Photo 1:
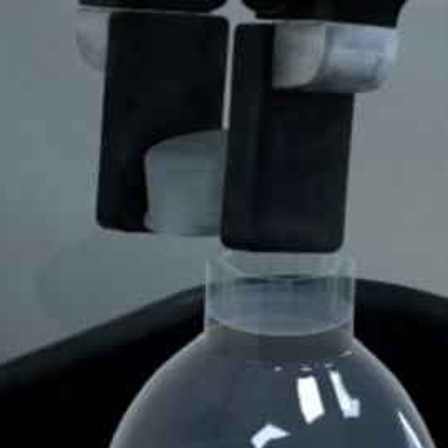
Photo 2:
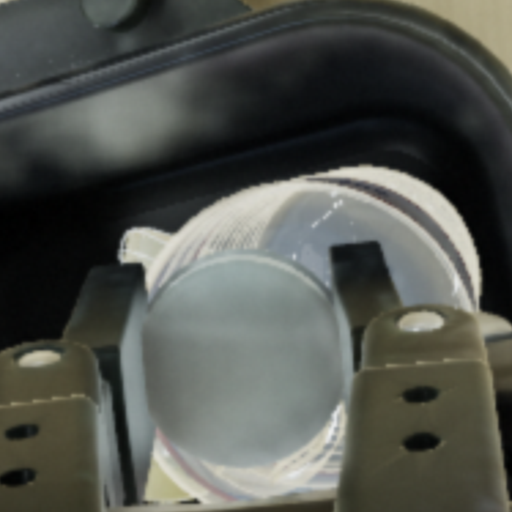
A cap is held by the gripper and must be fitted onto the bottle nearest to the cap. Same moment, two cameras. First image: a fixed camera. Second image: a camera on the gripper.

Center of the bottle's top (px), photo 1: (281, 260)
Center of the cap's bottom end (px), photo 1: (232, 215)
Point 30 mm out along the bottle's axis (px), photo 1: (286, 89)
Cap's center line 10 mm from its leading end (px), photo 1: (226, 157)
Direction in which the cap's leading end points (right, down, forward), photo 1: [0.09, 0.96, 0.28]
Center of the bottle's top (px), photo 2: (253, 414)
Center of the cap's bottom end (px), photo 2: (243, 355)
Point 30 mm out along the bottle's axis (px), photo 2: (209, 464)
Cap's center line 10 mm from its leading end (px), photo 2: (241, 364)
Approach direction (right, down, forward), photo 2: [0.27, 0.10, 0.96]
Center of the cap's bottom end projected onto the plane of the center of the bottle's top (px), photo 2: (255, 344)
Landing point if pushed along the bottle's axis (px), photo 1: (230, 270)
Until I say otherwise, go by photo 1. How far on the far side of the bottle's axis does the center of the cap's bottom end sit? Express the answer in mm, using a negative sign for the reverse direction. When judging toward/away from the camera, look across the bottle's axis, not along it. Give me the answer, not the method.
-6
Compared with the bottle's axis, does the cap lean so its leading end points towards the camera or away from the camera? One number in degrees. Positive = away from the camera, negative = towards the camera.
-5
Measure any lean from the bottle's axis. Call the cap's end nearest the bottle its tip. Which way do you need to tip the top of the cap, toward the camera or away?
toward
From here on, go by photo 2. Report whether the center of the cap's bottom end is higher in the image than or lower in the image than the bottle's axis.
Higher
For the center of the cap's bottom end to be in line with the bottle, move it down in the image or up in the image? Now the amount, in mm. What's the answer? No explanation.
10 mm down
